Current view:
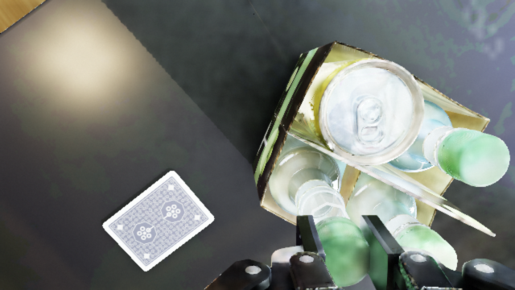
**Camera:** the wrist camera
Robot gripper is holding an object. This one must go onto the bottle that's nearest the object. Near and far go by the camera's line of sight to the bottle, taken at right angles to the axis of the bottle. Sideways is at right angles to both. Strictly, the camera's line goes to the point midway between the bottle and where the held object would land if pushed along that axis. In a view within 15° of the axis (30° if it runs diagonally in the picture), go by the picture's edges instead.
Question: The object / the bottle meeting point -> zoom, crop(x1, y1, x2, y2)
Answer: crop(280, 160, 400, 280)
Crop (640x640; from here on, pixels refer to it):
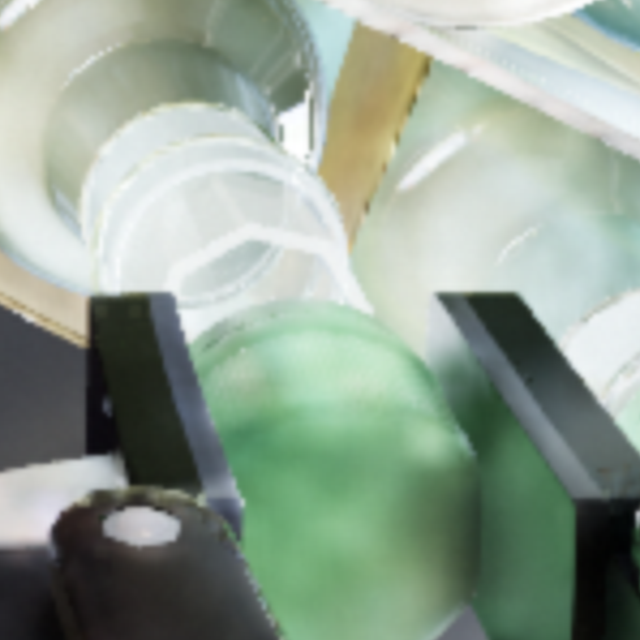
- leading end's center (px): (294, 427)
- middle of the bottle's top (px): (260, 330)
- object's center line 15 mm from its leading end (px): (329, 517)
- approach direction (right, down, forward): [-0.04, -0.19, 0.98]
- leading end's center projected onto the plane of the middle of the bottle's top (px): (280, 400)
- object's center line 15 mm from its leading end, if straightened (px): (341, 511)
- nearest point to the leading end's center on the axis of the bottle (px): (274, 355)
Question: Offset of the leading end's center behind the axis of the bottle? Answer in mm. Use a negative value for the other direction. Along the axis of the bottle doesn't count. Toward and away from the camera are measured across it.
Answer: 7.0
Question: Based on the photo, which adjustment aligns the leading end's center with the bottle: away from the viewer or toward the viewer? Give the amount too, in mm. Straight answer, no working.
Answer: toward, 7.0 mm
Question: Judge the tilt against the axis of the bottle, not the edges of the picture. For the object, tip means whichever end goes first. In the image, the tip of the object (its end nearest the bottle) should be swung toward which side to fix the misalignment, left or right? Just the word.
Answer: left
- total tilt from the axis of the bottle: 4°
